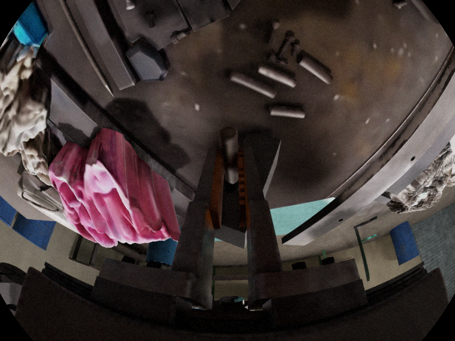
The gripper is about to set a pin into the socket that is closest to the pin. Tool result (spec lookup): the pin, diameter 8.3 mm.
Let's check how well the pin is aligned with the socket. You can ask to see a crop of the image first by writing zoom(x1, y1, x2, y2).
zoom(170, 120, 270, 220)
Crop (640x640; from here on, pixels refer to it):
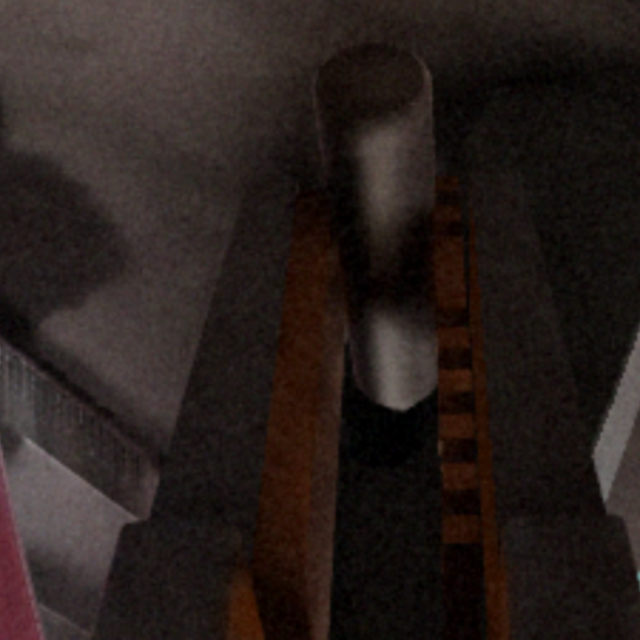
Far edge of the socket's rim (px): x=381, y=395
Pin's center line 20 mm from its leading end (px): x=389, y=281
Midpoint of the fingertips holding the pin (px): x=387, y=251
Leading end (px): x=400, y=401
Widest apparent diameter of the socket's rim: 91 px
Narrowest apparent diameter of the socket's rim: 72 px
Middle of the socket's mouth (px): x=383, y=430
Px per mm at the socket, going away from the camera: 7.8
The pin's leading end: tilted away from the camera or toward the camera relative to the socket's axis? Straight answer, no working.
Away
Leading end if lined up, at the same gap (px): x=381, y=402
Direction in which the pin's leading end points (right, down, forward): [0.07, 0.57, 0.82]
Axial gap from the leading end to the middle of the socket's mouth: 5 mm
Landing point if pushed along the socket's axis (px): x=402, y=429
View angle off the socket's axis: 37°
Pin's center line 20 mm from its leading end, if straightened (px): x=390, y=258
